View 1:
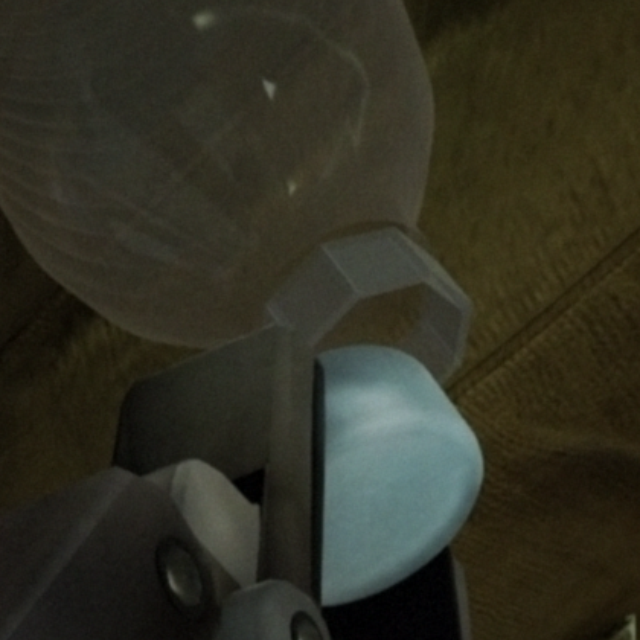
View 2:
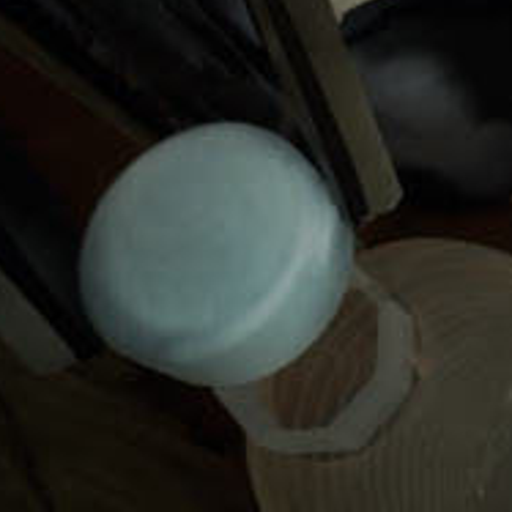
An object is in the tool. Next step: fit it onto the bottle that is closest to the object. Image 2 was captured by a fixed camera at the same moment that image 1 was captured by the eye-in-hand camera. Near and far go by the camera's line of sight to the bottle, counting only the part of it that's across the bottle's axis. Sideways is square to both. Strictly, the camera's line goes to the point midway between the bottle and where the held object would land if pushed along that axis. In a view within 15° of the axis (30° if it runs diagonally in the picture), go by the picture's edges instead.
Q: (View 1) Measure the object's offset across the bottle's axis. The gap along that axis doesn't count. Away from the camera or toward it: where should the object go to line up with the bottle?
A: Toward it

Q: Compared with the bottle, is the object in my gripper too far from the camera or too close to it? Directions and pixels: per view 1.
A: It's too far from the camera.

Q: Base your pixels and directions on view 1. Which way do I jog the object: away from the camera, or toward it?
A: toward

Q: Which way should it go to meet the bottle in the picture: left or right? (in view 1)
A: Right
